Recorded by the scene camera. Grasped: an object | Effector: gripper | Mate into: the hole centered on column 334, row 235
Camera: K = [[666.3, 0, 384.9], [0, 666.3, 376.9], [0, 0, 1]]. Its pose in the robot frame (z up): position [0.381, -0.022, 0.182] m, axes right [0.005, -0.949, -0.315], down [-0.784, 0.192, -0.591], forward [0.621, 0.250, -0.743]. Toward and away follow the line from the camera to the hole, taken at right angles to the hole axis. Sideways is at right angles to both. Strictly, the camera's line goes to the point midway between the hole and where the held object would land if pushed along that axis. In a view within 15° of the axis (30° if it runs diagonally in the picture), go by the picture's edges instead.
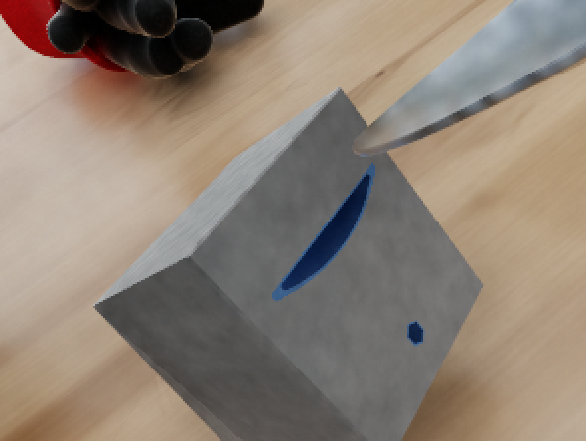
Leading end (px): (356, 143)
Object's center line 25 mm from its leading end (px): (513, 47)
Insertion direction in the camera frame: [-0.68, 0.11, 0.72]
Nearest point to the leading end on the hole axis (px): (456, 183)
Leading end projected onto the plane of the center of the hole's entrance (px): (238, 209)
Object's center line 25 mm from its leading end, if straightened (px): (518, 51)

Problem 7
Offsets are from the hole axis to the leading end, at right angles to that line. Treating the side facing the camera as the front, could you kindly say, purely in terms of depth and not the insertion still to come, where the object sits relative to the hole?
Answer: In front of it

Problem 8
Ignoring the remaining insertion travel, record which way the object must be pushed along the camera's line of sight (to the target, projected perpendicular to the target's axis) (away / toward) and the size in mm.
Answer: Away, 16.3 mm

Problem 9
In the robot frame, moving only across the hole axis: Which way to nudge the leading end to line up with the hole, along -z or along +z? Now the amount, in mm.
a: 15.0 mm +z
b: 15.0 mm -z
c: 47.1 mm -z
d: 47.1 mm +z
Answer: b

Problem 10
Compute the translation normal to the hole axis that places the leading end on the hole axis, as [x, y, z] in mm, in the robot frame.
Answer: [7.2, -9.9, -15.0]

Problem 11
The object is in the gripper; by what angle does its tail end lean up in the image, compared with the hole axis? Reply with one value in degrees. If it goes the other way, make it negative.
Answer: 1

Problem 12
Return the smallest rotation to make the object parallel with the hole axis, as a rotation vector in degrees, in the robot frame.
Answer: [2, 0, 1]

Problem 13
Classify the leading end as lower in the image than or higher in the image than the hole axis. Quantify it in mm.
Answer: Higher, 10.5 mm
